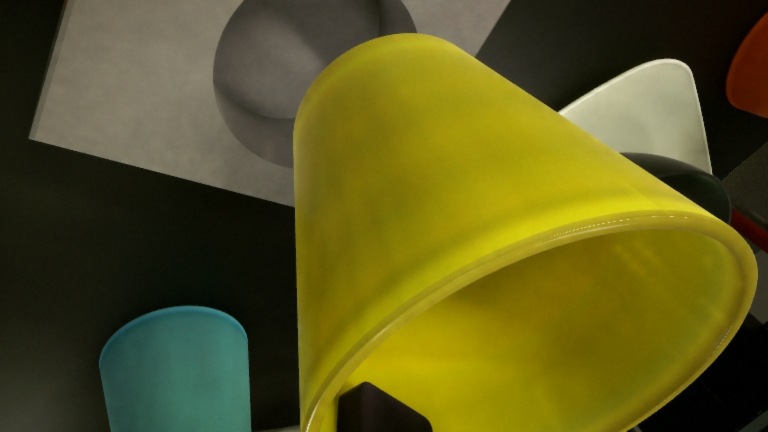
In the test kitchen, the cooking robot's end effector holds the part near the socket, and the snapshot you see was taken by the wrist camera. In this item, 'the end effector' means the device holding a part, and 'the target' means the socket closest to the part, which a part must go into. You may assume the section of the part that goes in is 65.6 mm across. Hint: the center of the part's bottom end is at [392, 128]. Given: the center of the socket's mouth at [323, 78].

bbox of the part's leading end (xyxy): [293, 31, 485, 205]
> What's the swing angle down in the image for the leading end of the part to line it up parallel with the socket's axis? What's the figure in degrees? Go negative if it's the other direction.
3
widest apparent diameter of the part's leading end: 202 px
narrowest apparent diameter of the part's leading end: 163 px
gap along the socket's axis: 33.4 mm
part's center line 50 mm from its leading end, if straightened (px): [482, 242]
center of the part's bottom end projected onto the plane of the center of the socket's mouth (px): [353, 79]
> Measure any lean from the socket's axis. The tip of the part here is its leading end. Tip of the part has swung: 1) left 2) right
2
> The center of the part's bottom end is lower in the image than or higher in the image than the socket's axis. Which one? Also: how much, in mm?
lower, 1.8 mm
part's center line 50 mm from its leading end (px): [461, 256]
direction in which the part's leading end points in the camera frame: [-0.28, -0.65, 0.71]
